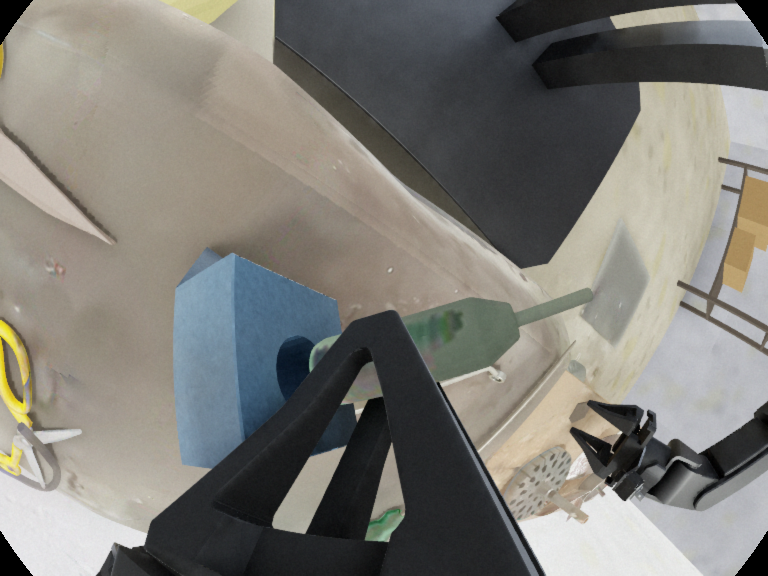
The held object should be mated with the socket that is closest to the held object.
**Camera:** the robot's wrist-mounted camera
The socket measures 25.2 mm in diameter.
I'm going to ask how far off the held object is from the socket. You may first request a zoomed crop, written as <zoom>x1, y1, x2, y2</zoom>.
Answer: <zoom>140, 176, 540, 576</zoom>
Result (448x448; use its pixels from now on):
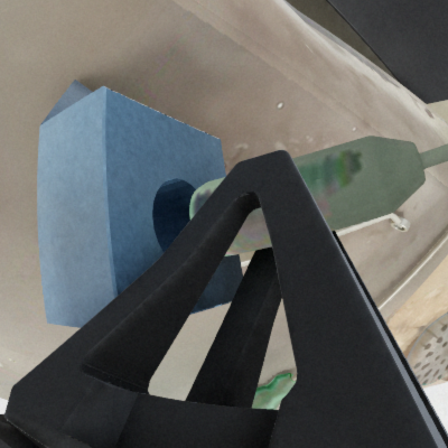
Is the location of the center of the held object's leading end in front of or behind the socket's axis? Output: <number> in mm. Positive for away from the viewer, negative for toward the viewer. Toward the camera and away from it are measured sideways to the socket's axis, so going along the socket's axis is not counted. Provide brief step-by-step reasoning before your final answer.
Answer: Leading end at (209, 220), socket at (185, 224)
Gap along the axis ≈ 1.7 mm
Pushed straight in, it lands at (204, 222)
Its miss has a component of 19.2 px away from the viewer
Scale that way ≈ 2.07 px/mm
Offset = 19.2 / 2.07 = 9.3 mm
=> 9.3
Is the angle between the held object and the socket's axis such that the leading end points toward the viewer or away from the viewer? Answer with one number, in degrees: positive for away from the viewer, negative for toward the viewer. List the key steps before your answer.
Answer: If it were straight, the held object would be seen about 57° from end-on
It's seen about 58° from end-on
Its tail end leans 58 - 57 = 1° away from the viewer, so its leading end points toward the viewer
=> -1
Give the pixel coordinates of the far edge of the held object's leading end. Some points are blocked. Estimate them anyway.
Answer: (226, 216)
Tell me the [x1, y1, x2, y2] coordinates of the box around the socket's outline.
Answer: [152, 178, 212, 271]
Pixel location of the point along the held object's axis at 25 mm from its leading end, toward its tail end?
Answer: (289, 200)
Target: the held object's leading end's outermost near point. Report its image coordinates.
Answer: (189, 225)
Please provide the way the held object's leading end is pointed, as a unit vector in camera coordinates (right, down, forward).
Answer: [-0.90, 0.31, 0.30]
